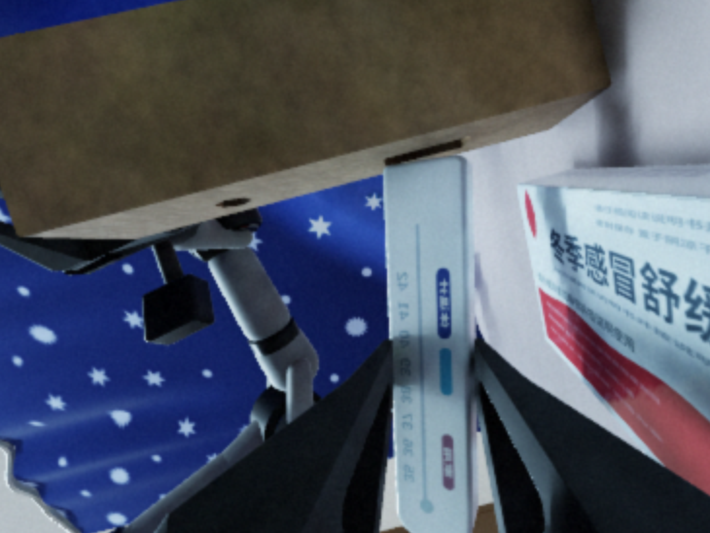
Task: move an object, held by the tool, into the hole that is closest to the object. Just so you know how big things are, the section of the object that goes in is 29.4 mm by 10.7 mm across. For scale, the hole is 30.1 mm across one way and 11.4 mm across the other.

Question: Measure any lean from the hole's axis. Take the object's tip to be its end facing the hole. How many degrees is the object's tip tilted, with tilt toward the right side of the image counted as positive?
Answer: 14°
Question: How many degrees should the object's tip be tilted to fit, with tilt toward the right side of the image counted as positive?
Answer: -14°
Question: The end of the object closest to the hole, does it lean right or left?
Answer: It leans right.
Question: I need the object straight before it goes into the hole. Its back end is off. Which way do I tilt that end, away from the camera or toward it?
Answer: Toward the camera.
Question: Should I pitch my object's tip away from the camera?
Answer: Yes.
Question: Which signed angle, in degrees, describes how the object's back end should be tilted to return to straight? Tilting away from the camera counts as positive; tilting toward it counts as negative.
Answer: -2°
